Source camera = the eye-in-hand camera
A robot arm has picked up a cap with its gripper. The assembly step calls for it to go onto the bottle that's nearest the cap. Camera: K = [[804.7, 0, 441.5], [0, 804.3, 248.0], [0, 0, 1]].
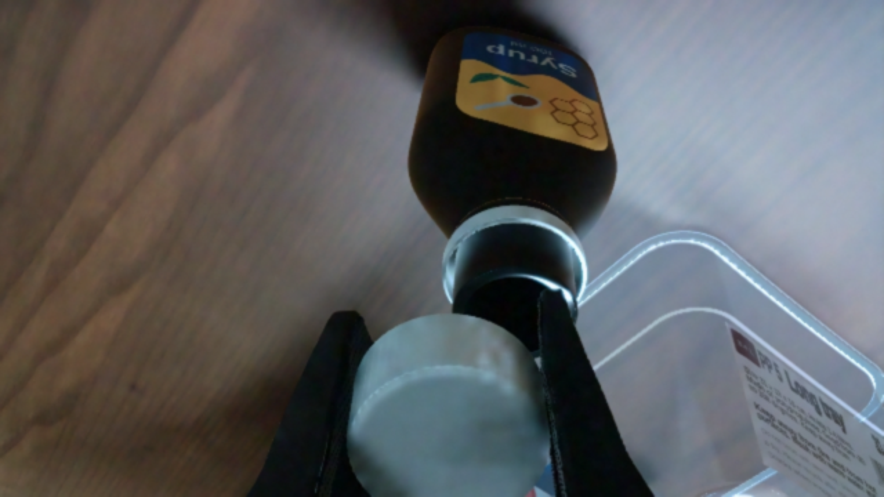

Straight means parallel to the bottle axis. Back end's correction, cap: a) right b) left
b
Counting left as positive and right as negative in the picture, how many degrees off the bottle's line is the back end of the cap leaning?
-3°
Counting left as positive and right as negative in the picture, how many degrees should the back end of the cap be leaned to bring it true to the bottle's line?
3°
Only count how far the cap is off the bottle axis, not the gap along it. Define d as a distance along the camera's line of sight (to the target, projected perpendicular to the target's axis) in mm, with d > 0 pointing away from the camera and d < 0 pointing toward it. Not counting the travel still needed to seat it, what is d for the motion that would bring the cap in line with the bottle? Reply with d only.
8
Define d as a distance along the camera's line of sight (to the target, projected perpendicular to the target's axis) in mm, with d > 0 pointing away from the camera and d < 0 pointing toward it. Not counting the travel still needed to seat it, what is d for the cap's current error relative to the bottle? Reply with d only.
-8
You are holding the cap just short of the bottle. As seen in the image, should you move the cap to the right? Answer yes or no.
Yes
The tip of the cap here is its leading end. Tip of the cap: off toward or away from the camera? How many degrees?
Away, 10°
